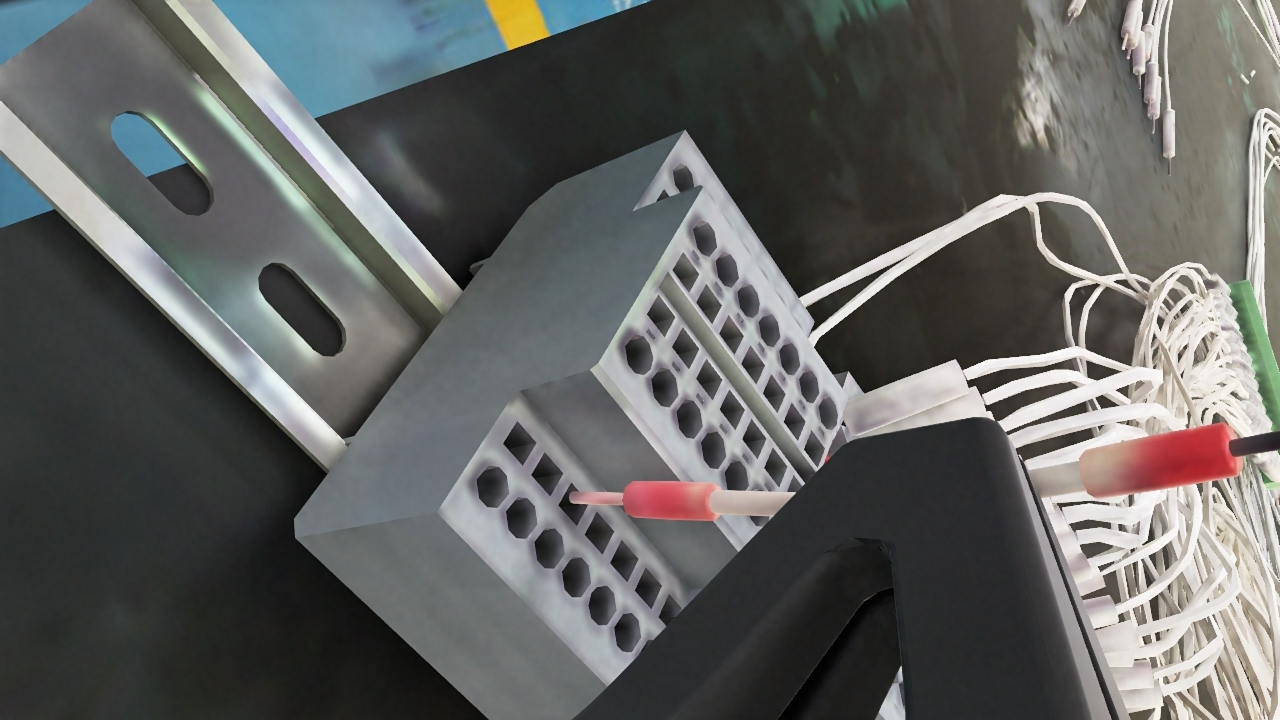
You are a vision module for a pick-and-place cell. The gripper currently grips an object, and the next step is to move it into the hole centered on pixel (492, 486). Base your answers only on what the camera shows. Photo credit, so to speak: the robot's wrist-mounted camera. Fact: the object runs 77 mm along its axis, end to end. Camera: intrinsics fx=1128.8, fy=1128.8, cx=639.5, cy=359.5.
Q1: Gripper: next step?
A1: Swing the object's rear end 3° up in the image and 3° farther from the camera, pivoting on its leading end. Move the object 3.0 mm up in the image and 9.9 mm closer to the camera. Then guide it straight in.

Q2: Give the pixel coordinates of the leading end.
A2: (572, 498)

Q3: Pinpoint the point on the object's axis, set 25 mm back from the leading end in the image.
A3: (747, 479)

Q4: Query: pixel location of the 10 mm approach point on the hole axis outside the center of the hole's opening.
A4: (557, 472)

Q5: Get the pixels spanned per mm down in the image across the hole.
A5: 9.5

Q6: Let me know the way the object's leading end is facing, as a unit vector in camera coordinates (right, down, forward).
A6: [-0.71, 0.16, 0.68]

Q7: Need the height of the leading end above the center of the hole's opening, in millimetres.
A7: 1.6

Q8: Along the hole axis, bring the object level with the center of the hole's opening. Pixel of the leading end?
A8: (562, 500)

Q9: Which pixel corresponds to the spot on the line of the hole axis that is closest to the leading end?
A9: (502, 484)

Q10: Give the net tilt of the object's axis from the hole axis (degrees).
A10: 4
